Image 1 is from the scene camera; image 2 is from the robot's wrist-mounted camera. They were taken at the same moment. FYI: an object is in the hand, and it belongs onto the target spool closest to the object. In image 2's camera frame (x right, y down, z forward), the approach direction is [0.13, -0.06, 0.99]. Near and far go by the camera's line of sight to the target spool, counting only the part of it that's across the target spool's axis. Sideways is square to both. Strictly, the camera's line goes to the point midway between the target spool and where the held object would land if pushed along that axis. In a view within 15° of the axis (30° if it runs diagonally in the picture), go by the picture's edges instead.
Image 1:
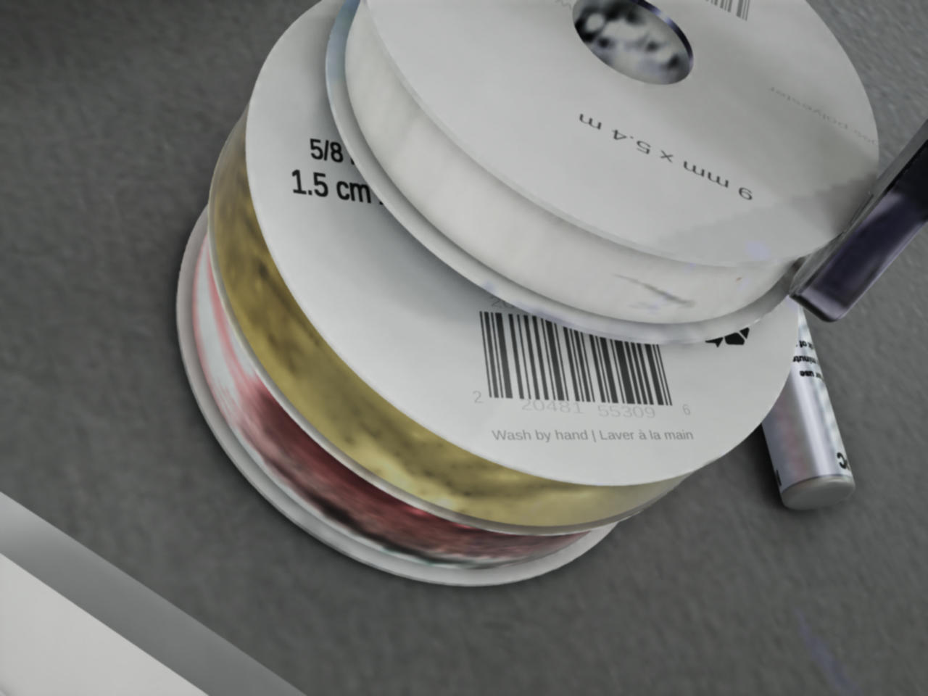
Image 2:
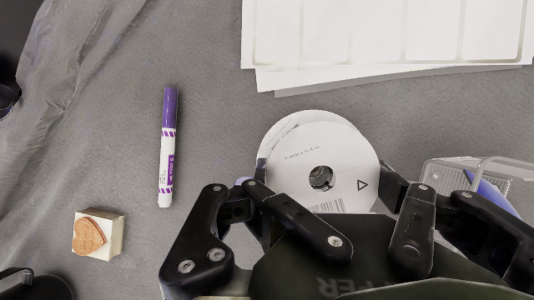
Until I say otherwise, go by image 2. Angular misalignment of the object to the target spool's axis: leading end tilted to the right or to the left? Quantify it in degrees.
Left, 5°

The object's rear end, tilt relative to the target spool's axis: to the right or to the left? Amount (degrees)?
Right, 5°

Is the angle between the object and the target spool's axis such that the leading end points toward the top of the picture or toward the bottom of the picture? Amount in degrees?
Up, 2°

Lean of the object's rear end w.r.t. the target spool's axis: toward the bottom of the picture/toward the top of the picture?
Down

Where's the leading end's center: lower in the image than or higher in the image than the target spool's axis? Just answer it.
Lower

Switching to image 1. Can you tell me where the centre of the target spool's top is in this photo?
(546, 200)

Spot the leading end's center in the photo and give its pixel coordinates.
(579, 128)

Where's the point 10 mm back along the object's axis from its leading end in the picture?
(607, 82)

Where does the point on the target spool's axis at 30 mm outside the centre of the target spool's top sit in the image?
(641, 79)

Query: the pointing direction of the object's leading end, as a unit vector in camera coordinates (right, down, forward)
[-0.35, 0.57, 0.75]

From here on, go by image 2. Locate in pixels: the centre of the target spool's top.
(311, 166)

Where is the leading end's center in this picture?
(316, 173)

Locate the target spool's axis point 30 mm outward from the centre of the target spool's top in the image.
(315, 172)

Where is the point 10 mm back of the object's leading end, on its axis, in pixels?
(319, 176)

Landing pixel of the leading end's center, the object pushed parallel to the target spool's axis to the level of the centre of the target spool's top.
(315, 171)

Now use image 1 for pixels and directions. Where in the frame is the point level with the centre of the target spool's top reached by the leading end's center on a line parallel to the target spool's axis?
(543, 176)
